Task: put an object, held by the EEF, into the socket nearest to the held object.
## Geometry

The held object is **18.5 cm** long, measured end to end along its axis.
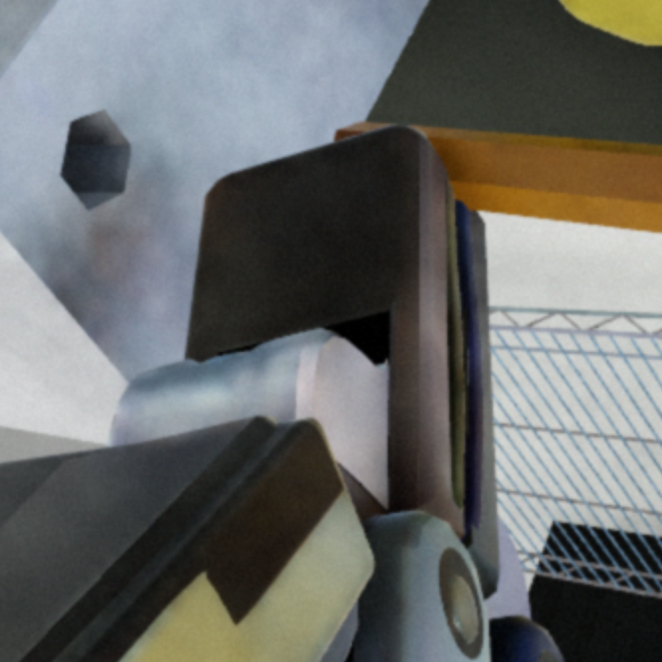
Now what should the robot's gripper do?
Tilt the object's tail end 4.9° toward the top of the picture and 2.7° away from the viewer, pivoting on its leading end. Move the object 4.7 mm toward the viewer. Then guide it straight in.
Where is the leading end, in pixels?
[347, 157]
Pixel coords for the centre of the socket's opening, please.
[96, 159]
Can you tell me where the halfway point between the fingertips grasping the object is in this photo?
[345, 198]
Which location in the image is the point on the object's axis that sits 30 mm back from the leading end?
[643, 186]
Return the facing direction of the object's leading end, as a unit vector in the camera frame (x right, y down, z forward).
[-0.70, -0.04, 0.71]
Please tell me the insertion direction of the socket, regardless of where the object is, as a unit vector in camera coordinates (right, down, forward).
[-0.74, 0.05, 0.68]
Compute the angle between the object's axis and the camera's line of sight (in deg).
51.9°
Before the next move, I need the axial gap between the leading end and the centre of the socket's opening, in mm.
29.0 mm
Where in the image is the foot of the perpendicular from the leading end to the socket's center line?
[317, 157]
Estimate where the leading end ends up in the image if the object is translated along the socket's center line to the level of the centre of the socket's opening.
[127, 159]
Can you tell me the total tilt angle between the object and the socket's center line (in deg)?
5.6°
